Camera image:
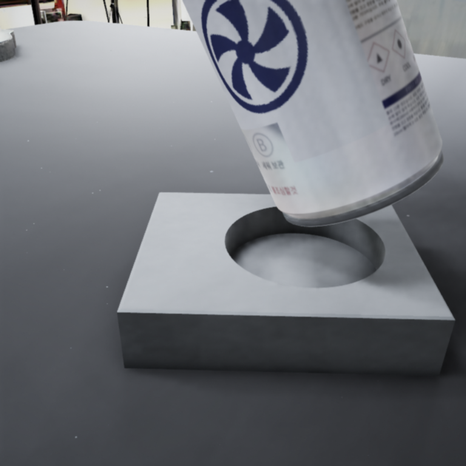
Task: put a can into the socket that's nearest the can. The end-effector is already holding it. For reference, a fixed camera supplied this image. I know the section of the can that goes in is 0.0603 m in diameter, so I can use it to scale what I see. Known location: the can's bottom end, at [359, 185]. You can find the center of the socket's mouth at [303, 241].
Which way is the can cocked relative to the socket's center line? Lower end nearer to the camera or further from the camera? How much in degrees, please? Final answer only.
3 deg nearer
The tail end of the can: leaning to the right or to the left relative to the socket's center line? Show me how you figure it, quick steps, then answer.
Lower end at [359, 185]
50 mm back along its center line: [306, 51]
If it were straight, that would be at [381, 37]
The difference has a component of 72.8 px to the left
At about 3.19 px/mm, that's 72.8 / 3.19 = 22.8 mm
Its tail end leans asin(22.8 / 50) = 27° that way, so its lower end points to the right
Answer: left
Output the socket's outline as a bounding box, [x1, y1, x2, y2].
[224, 205, 385, 287]
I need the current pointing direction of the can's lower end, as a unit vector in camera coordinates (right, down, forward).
[0.42, 0.85, 0.31]
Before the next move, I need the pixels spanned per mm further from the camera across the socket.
1.3
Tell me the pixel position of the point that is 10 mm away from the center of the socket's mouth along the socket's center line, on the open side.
[305, 218]
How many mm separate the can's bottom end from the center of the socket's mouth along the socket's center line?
24.8 mm
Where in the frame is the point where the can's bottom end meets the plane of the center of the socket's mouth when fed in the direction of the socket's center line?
[350, 244]
